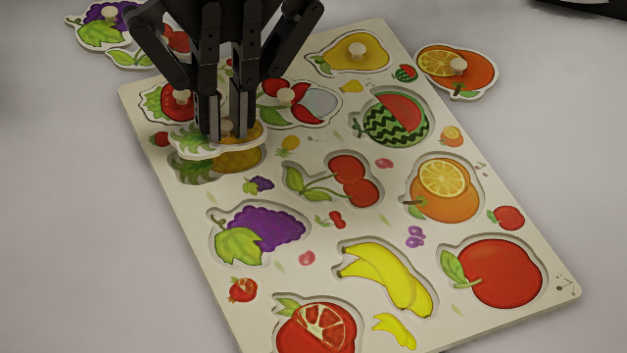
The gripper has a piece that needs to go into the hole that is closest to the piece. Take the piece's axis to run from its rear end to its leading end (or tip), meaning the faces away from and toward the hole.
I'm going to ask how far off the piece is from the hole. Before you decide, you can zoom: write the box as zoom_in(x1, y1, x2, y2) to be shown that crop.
zoom_in(110, 50, 290, 230)
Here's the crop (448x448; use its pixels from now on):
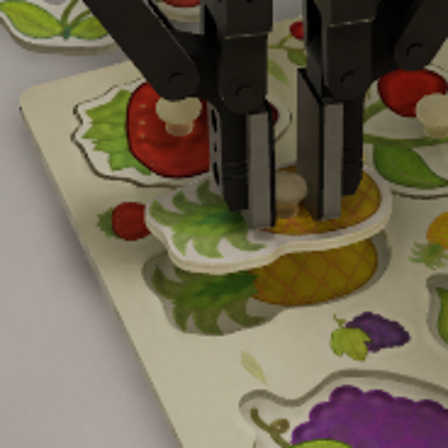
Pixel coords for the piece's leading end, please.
[272, 216]
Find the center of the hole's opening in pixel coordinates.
[271, 267]
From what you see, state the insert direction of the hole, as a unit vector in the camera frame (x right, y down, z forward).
[-0.03, 0.68, 0.74]
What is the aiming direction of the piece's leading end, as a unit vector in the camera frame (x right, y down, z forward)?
[-0.07, 0.77, 0.63]
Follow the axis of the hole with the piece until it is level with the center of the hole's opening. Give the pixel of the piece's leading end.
[274, 267]
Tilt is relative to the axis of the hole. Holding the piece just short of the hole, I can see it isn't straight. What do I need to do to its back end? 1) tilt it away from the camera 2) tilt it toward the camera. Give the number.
2
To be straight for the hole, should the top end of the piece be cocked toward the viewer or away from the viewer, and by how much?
Toward the viewer, 8°
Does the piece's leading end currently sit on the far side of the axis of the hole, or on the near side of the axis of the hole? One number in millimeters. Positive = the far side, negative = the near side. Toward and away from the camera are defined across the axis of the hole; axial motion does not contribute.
0.2
